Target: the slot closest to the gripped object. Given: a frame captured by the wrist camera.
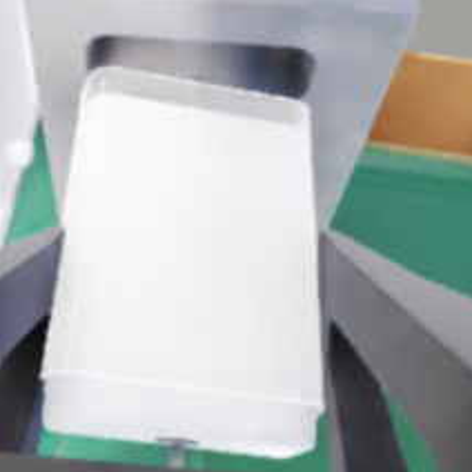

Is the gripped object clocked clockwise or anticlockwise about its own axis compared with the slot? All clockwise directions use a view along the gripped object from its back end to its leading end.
Clockwise
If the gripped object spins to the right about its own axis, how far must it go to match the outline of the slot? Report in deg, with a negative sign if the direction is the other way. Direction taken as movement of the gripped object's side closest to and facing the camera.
-12.1
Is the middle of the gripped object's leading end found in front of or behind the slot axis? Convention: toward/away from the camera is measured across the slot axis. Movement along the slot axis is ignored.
Behind
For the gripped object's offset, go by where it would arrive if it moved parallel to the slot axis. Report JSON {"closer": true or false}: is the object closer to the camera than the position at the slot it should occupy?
{"closer": false}
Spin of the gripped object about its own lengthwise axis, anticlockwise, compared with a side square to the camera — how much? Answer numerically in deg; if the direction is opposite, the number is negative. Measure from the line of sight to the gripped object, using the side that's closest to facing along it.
-13.7
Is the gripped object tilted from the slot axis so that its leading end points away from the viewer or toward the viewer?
Toward
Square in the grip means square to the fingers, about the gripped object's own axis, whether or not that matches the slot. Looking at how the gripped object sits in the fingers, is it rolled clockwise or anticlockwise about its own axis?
Clockwise
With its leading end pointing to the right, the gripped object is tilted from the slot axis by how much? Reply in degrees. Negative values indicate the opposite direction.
0.8
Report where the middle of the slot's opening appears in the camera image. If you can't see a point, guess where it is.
[198, 70]
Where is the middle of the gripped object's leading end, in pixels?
[196, 75]
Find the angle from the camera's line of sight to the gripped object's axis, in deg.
61.1 degrees
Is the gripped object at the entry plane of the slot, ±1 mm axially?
Yes
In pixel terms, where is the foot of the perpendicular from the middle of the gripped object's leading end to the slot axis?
[198, 71]
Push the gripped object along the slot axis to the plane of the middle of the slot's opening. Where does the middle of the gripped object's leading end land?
[196, 75]
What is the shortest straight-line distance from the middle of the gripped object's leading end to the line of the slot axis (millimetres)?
2 mm
